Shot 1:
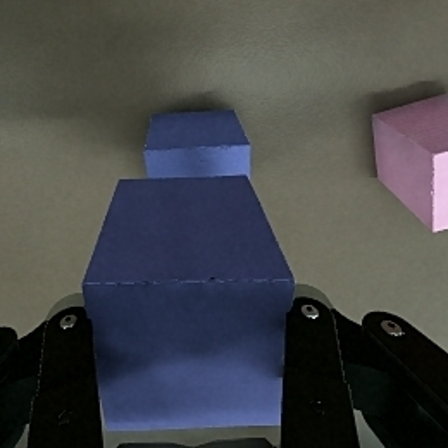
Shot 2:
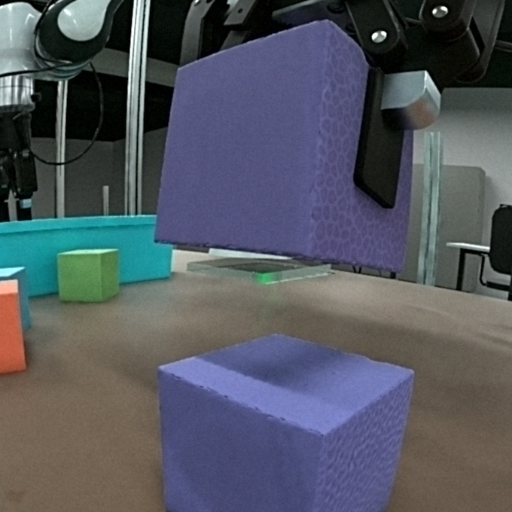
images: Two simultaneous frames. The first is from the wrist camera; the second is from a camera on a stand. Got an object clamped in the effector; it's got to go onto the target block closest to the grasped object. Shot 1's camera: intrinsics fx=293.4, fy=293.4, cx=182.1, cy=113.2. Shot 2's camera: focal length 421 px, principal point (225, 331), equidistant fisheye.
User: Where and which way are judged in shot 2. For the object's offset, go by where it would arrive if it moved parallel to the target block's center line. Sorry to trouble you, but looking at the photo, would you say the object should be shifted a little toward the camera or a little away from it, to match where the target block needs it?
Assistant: toward
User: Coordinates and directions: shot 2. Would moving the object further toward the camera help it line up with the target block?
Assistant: Yes
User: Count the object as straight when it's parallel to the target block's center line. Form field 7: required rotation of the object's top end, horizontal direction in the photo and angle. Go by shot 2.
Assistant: Left, 4°
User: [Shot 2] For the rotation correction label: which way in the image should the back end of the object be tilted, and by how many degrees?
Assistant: Left, 4°
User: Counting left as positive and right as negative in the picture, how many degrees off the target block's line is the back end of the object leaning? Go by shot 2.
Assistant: -4°
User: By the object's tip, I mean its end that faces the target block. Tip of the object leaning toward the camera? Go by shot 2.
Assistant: Yes
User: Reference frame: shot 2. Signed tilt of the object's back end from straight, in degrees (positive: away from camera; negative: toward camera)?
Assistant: +6°
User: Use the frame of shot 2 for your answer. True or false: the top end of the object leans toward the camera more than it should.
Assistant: False
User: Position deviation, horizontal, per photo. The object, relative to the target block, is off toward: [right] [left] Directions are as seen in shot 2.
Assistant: Left
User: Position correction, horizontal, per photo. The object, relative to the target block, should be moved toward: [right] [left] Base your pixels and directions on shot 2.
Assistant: Right
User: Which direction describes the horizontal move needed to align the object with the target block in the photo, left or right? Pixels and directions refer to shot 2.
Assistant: Right
